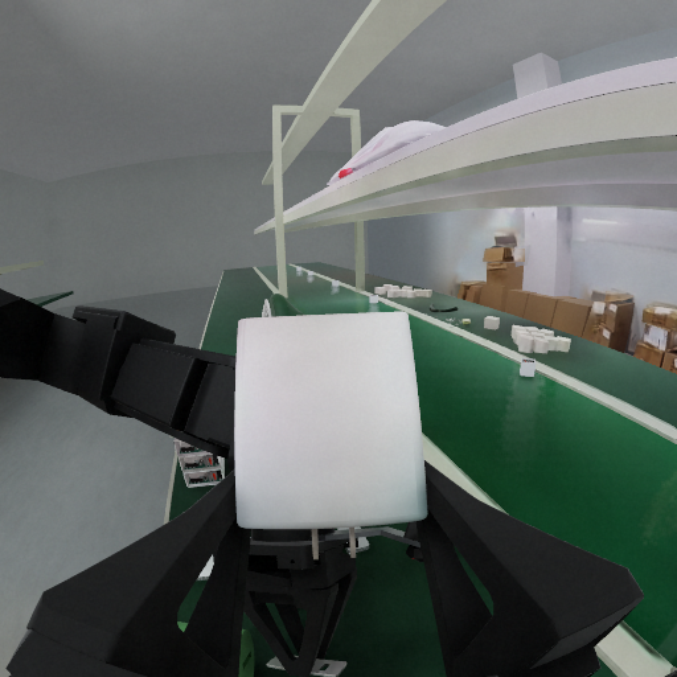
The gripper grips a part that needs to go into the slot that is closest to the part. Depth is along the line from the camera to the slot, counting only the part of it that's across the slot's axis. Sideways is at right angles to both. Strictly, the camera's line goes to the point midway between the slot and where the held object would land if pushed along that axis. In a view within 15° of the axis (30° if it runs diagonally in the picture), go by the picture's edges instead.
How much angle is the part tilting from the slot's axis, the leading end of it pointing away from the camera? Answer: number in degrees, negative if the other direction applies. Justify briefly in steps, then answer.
If it were straight, the part would be seen about 80° from end-on
It's seen about 64° from end-on
Its tail end leans 80 - 64 = 16° toward the camera, so its leading end points away from the camera
Final answer: +16
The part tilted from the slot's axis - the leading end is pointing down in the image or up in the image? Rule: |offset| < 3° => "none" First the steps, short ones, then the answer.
Leading end at (273, 659)
50 mm back along its center line: (341, 669)
If it were straight, that would be at (344, 658)
The difference has a component of 10.8 px down in the image
At about 1.28 px/mm, that's 10.8 / 1.28 = 8.4 mm
Its tail end leans asin(8.4 / 50) = 10° that way, so its leading end points up in the image
Final answer: Up
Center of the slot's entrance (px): (247, 660)
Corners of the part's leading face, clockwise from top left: (265, 663), (280, 653), (280, 655), (265, 666)
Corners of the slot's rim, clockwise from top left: (250, 651), (251, 656), (243, 670), (242, 664)
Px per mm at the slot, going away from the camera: 0.3
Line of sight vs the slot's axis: 77°
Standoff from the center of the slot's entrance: 17.9 mm
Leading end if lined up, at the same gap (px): (272, 661)
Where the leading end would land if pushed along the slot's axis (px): (248, 658)
